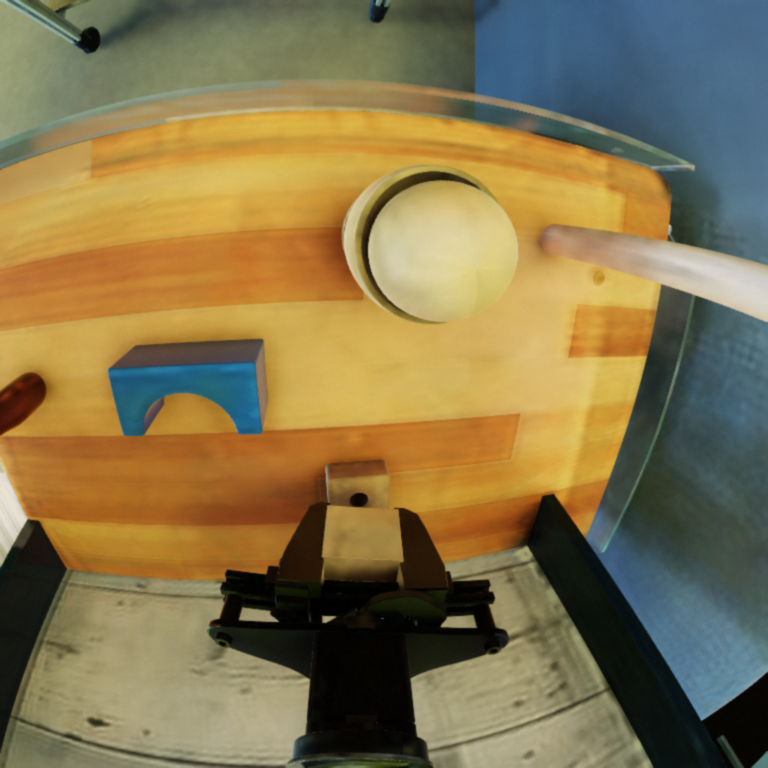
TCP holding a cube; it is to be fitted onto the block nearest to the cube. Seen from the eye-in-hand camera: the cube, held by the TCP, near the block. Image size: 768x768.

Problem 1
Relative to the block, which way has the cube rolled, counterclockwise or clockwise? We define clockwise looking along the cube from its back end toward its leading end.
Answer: clockwise
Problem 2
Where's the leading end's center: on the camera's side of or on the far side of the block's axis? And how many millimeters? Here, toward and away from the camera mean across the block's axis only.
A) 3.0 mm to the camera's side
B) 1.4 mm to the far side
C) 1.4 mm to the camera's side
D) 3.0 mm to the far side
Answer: A
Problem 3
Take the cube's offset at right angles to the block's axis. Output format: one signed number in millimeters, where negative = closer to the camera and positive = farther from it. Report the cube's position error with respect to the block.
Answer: -3.0
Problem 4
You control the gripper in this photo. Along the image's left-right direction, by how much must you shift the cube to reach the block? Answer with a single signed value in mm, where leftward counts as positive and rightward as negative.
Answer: -2.0 mm
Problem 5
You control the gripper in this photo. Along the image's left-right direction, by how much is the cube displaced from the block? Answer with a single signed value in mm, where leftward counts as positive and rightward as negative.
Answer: +2.0 mm
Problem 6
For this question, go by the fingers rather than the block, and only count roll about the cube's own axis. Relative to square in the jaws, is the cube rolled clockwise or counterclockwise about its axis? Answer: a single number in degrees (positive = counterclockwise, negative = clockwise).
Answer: -1
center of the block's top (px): (359, 501)
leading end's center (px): (360, 531)
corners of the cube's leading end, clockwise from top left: (327, 504), (398, 508), (390, 553), (326, 550)
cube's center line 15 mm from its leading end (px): (360, 556)
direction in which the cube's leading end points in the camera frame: [-0.04, -0.41, 0.91]
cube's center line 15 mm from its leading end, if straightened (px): (365, 556)
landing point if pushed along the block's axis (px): (354, 497)
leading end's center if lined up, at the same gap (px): (366, 534)
